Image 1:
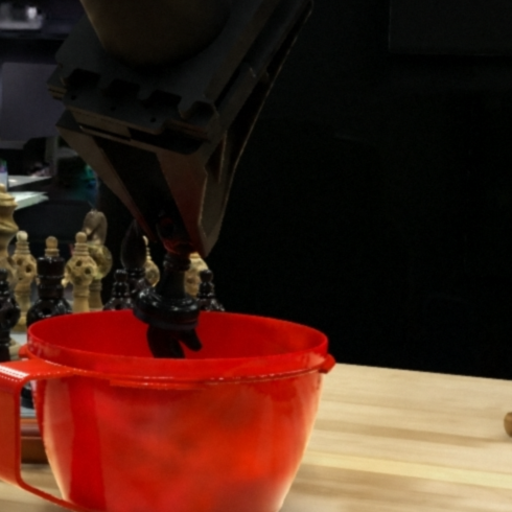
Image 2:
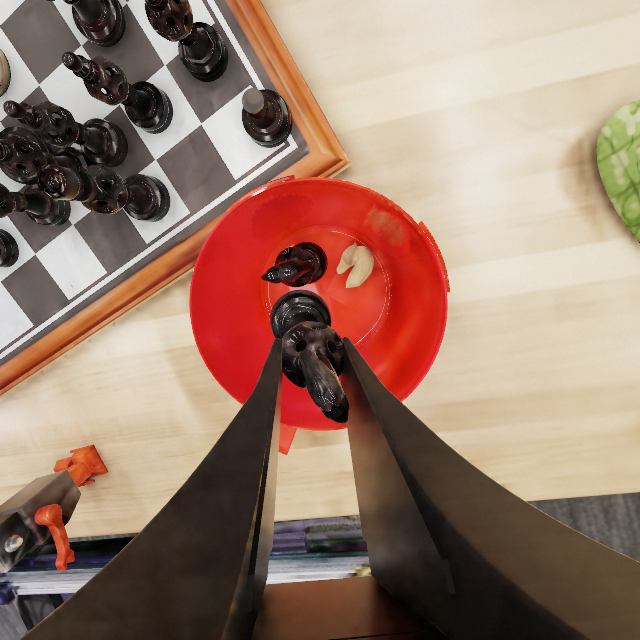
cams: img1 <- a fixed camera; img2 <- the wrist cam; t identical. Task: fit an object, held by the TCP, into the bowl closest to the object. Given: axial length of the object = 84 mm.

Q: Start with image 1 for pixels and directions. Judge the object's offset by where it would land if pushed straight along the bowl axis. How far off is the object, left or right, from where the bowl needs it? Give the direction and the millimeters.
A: 6 mm left
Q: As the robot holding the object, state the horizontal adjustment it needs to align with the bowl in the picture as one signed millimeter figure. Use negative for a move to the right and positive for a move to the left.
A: -6 mm
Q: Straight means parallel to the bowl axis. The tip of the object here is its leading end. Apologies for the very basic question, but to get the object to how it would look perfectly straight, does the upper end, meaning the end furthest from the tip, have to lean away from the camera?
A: Yes
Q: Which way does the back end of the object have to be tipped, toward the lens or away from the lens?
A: Away from the lens
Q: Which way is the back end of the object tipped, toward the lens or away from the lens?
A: Toward the lens
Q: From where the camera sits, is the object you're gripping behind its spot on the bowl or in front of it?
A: Behind
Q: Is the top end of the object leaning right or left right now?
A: Right
